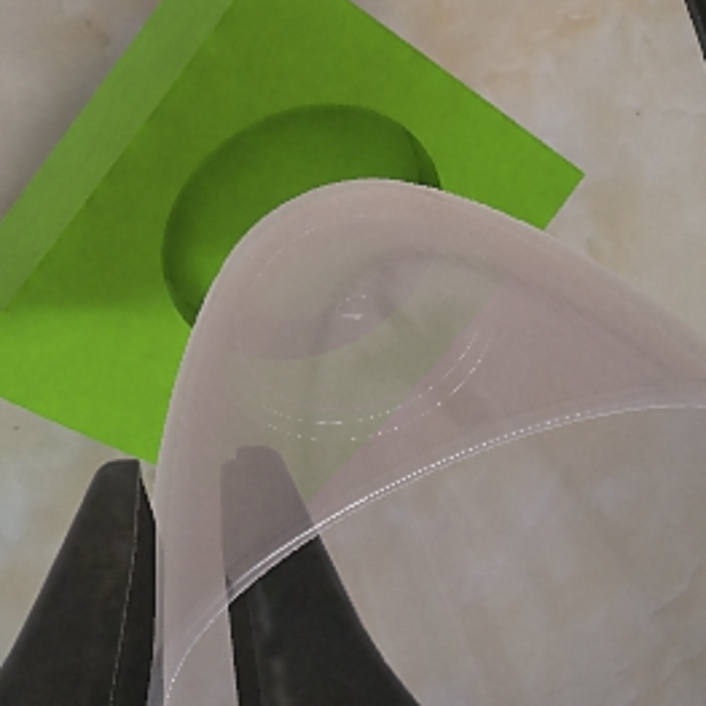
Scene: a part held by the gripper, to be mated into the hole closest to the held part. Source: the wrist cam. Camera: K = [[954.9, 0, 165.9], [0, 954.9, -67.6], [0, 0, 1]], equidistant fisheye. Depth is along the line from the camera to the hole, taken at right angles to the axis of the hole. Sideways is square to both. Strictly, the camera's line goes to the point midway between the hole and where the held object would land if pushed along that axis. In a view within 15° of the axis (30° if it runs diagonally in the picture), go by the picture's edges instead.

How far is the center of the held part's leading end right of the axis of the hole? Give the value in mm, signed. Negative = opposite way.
-0.1
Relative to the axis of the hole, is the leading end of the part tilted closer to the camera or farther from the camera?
farther
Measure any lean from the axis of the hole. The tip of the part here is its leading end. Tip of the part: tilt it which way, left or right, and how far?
4.6° to the left
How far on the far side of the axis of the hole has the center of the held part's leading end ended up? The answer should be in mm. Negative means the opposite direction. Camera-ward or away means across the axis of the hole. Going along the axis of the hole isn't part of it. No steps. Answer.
-4.7
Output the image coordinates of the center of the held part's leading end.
(353, 310)
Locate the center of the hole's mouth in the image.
(308, 241)
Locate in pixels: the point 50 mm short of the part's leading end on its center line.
(441, 505)
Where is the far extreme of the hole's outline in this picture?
(368, 333)
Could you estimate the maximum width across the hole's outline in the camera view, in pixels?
296 px
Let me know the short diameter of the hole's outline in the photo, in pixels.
238 px
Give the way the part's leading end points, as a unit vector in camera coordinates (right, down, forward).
[-0.04, -0.12, 0.99]
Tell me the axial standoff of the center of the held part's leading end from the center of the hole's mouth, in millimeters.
31.0 mm
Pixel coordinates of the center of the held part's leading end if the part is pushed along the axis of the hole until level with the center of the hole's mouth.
(297, 224)
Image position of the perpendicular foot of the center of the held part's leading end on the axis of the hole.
(365, 327)
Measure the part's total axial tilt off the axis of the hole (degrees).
8.6°
